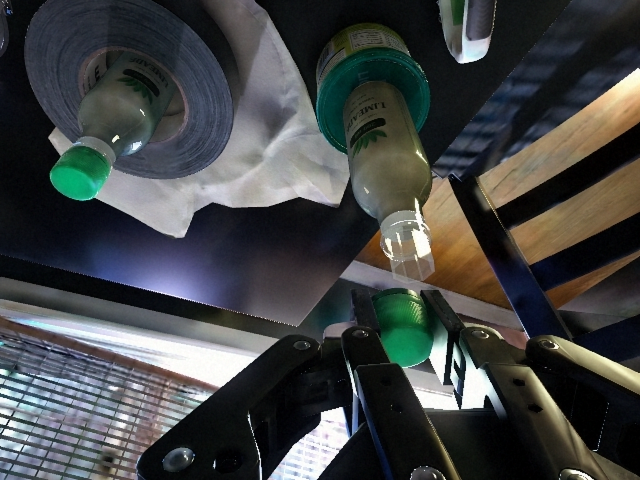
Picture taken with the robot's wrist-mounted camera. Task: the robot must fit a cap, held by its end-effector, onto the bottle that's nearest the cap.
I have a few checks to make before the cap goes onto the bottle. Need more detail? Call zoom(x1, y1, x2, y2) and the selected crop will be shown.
zoom(310, 220, 470, 380)
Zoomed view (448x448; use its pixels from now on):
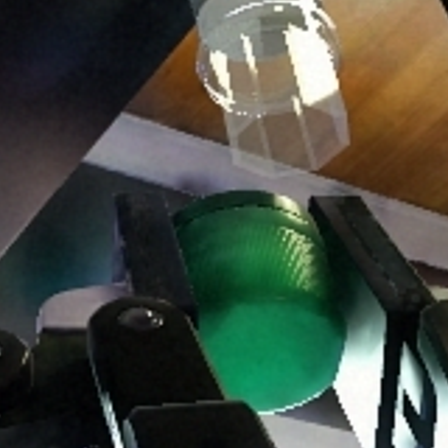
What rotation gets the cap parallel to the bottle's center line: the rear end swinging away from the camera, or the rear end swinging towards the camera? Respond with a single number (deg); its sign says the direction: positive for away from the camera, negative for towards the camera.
11
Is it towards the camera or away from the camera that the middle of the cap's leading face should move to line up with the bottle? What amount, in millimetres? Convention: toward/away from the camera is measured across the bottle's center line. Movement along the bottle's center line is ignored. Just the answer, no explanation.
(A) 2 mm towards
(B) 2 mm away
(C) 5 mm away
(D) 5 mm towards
C
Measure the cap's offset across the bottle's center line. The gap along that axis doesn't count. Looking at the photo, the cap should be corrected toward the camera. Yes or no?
No
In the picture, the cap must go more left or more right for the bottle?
More right
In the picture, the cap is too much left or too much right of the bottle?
Too much left
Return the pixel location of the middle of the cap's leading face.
(236, 250)
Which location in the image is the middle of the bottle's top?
(289, 140)
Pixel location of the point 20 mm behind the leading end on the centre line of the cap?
(257, 355)
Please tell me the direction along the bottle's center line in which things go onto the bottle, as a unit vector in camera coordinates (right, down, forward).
[-0.02, -0.71, 0.70]
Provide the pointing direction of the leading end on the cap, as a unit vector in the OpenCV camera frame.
[0.01, -0.57, 0.82]
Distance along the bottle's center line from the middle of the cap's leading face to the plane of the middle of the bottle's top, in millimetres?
23 mm
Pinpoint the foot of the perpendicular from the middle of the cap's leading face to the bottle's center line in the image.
(317, 254)
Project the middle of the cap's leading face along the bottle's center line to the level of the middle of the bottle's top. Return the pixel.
(215, 135)
